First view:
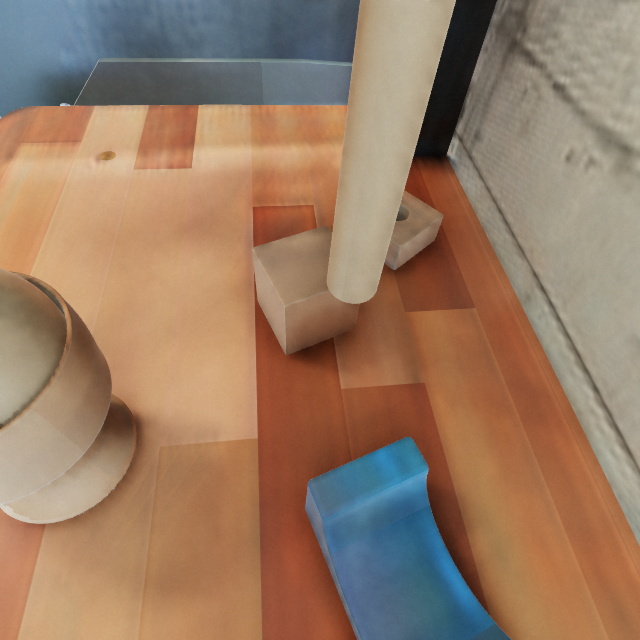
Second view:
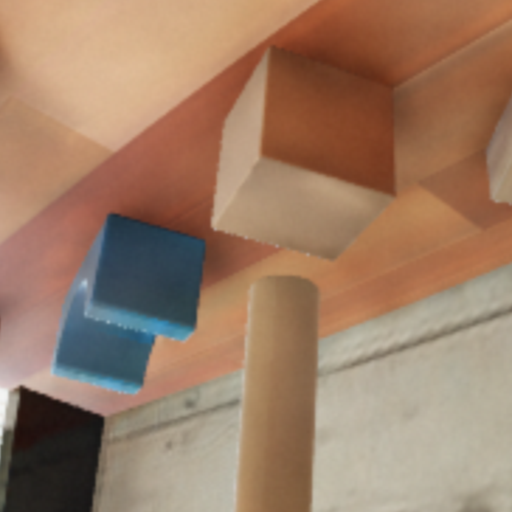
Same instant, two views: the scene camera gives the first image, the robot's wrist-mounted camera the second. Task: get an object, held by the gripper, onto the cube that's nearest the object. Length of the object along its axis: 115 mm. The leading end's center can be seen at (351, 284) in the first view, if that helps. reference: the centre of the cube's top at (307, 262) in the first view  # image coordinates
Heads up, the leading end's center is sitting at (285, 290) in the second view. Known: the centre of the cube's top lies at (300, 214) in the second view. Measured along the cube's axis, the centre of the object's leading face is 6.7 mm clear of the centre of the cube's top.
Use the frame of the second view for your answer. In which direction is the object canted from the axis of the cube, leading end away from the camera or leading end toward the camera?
toward

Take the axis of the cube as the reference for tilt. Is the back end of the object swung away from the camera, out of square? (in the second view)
Yes

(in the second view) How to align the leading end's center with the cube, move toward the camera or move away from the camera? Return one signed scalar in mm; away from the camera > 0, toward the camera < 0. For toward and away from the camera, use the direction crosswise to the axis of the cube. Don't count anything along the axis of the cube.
-20

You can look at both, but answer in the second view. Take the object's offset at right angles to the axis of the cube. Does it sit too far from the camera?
Yes.
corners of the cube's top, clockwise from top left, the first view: (250, 246), (327, 223), (366, 277), (284, 306)
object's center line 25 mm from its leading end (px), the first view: (365, 221)
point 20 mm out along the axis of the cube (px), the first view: (309, 215)
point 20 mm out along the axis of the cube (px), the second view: (295, 301)
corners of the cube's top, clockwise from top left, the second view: (259, 155), (398, 198), (334, 263), (209, 229)
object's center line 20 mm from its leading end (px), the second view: (281, 375)
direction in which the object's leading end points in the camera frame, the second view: [0.05, -0.86, 0.50]
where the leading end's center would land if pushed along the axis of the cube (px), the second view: (286, 263)
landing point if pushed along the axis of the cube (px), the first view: (349, 298)
